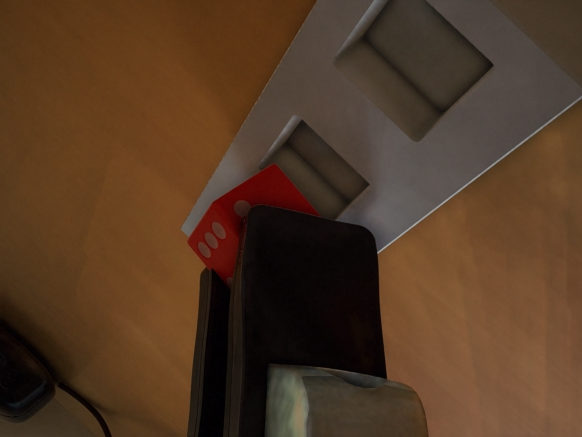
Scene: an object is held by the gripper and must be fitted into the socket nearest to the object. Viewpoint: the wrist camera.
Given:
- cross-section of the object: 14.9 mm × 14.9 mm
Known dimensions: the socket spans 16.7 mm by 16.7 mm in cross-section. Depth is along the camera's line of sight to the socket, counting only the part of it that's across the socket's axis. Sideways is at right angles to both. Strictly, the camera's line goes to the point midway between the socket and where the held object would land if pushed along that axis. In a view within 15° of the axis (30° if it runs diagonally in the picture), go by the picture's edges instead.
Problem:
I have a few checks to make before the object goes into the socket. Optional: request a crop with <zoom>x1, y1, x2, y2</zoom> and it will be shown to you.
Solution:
<zoom>170, 20, 450, 300</zoom>
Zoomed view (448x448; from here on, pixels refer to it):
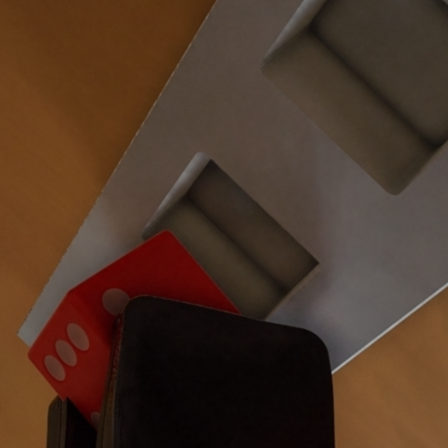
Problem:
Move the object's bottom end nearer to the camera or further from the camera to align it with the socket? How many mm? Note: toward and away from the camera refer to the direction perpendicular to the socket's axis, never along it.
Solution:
Nearer, 7.5 mm
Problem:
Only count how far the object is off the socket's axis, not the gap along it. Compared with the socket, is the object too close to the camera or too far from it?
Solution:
Too far
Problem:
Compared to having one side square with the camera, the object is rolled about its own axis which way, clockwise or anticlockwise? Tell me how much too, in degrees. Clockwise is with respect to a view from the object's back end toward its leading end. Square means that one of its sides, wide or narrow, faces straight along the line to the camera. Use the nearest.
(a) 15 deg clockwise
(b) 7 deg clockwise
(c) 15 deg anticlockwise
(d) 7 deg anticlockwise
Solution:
d
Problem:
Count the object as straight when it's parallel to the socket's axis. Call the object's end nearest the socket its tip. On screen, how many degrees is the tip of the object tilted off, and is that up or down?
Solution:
7°, down
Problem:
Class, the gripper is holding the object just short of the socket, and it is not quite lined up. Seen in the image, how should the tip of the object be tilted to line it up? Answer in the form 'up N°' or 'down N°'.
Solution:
up 7°
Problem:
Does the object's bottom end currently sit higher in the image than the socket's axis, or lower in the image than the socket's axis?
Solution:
Lower
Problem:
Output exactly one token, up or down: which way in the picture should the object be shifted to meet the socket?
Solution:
up
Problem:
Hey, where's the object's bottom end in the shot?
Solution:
[186, 311]
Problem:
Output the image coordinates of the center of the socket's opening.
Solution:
[224, 249]
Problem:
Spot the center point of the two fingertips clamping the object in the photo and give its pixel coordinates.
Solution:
[178, 367]
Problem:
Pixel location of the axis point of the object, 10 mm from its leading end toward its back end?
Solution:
[123, 357]
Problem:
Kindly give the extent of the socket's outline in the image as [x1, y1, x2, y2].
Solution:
[138, 148, 323, 338]
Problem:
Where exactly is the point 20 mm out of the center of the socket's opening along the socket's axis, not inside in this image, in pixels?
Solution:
[107, 364]
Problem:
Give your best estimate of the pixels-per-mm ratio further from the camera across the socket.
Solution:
6.3
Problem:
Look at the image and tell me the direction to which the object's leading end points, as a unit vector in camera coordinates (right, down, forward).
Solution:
[0.64, -0.48, 0.60]
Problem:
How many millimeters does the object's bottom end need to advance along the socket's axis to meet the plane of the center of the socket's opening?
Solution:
3.6 mm
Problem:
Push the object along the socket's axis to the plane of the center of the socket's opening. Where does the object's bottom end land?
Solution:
[204, 292]
